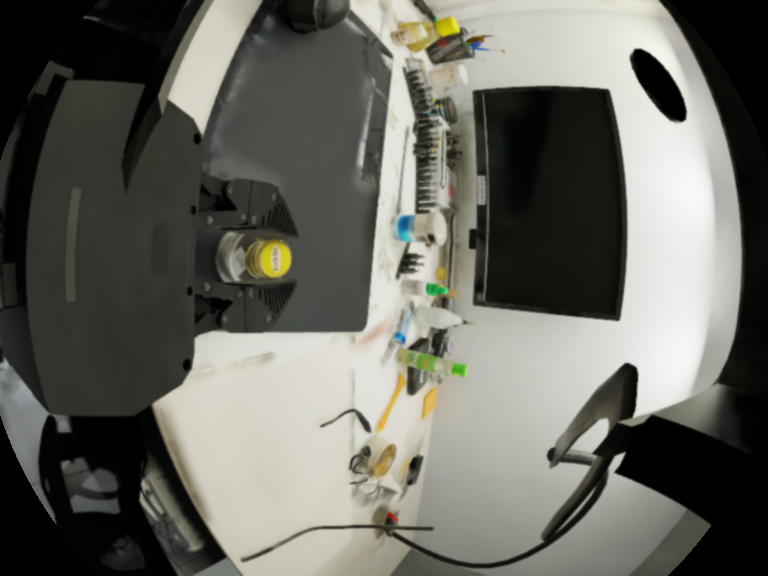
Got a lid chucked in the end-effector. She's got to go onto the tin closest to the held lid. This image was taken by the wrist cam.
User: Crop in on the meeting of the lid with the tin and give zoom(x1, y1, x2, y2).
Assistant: zoom(220, 220, 320, 320)
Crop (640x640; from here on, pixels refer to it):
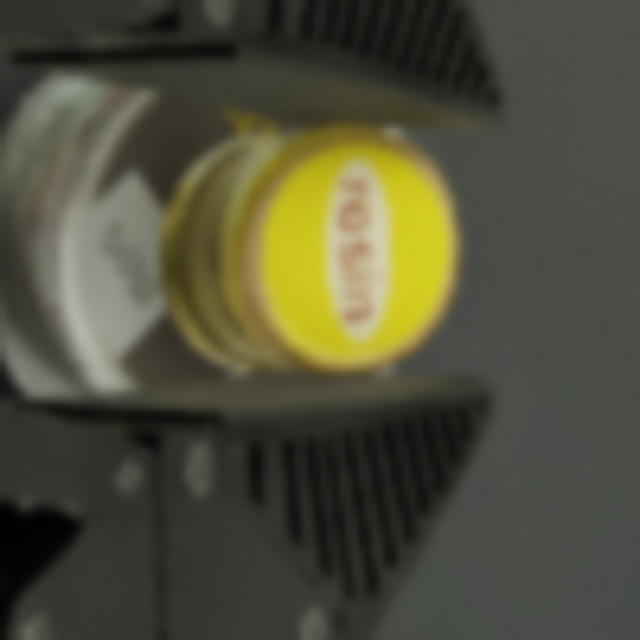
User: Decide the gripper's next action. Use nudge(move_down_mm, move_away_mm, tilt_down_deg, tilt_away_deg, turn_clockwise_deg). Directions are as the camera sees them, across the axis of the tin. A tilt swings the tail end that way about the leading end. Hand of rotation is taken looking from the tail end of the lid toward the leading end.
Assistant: nudge(0.6, -0.3, 1, 10, 0)
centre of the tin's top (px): (302, 254)
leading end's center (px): (330, 250)
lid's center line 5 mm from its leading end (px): (346, 250)
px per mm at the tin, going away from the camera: 6.5
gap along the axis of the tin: 5.7 mm
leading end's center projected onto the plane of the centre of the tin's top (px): (305, 249)
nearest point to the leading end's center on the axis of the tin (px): (327, 255)
